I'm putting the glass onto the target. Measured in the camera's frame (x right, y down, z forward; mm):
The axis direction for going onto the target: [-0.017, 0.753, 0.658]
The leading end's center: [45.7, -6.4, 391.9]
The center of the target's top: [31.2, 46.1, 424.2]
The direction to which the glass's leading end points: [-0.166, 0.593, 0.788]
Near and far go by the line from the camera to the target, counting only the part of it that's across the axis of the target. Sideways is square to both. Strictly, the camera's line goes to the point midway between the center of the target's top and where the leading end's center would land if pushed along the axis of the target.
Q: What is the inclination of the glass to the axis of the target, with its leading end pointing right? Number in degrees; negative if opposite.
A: -10

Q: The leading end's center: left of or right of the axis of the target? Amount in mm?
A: Right, 11.8 mm

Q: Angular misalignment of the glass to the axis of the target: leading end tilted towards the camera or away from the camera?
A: Away

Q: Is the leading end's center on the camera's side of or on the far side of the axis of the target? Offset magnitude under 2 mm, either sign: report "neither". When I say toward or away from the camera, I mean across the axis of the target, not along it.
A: Far side
